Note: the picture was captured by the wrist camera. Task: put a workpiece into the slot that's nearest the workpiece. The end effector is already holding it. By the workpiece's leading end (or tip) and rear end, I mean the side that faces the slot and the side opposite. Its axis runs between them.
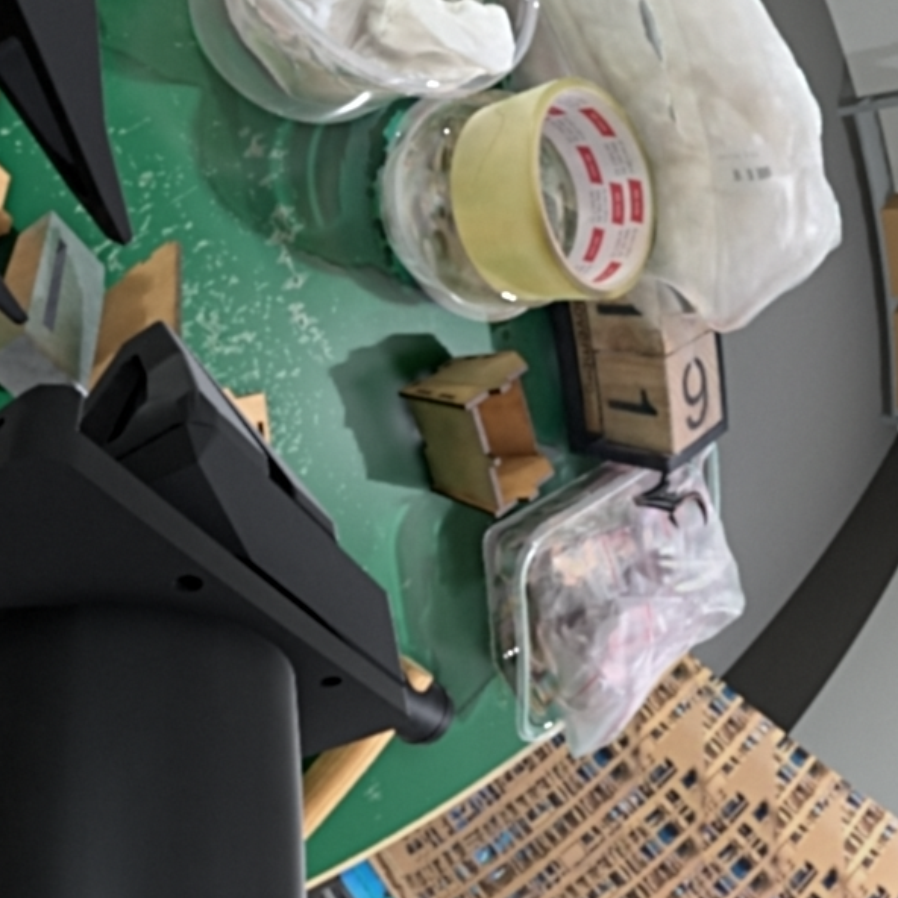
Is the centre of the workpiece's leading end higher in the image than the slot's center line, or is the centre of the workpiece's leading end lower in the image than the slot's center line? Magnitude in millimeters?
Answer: lower, 24 mm

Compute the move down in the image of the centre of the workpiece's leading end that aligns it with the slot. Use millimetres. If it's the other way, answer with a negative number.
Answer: -24

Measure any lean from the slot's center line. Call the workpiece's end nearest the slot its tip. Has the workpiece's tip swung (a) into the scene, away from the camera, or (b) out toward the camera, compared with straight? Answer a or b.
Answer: a

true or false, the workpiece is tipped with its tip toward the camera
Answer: false

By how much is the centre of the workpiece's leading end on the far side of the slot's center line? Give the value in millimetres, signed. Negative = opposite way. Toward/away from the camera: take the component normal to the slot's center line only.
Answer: -17
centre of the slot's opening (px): (56, 279)
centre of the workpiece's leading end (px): (99, 342)
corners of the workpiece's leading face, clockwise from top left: (104, 292), (110, 297), (93, 404), (86, 398)
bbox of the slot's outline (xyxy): [42, 236, 67, 334]
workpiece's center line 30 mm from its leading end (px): (175, 290)
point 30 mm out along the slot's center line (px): (127, 227)
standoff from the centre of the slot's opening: 7 mm
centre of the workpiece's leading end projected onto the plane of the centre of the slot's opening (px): (83, 353)
